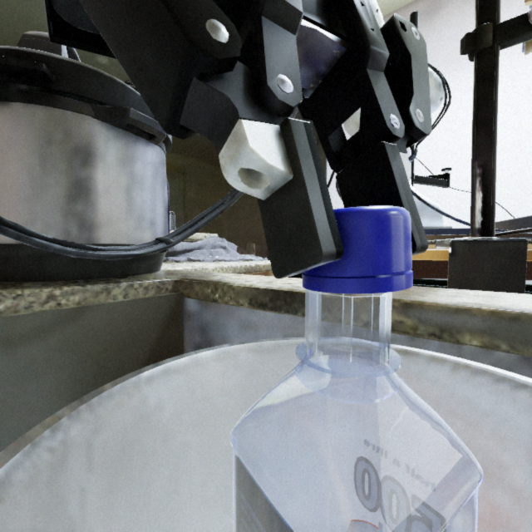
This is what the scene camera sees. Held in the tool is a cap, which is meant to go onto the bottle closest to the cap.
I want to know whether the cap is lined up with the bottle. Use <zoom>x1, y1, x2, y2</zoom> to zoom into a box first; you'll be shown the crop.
<zoom>270, 170, 440, 340</zoom>
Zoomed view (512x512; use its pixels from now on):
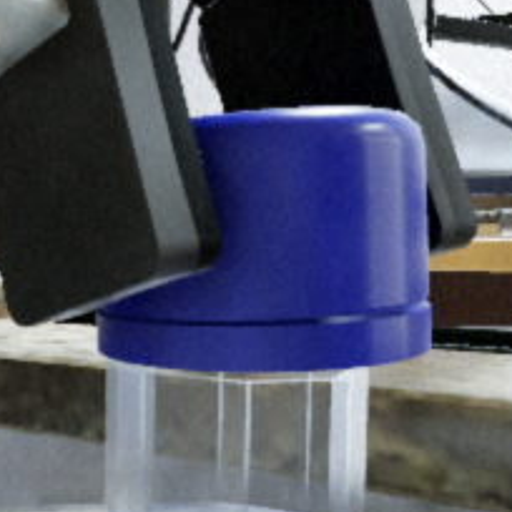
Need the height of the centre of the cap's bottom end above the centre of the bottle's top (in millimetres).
2.2 mm
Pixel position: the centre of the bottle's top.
(233, 361)
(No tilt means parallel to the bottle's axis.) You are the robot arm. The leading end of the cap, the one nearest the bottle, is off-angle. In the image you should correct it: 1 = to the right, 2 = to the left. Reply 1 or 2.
2
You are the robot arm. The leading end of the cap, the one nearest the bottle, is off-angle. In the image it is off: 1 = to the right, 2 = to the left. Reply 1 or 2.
1
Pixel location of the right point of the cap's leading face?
(428, 341)
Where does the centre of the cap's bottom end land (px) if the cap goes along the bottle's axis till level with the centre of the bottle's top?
(254, 365)
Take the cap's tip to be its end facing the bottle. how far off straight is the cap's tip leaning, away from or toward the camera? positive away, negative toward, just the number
+2°
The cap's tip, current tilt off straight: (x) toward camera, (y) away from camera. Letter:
y
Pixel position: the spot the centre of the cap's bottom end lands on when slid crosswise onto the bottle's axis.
(234, 340)
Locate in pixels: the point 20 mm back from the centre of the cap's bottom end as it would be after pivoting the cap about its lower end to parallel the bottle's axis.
(257, 144)
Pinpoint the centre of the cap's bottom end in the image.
(254, 343)
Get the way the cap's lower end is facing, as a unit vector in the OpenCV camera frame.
[0.06, 1.00, 0.08]
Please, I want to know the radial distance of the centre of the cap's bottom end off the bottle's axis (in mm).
3.0 mm
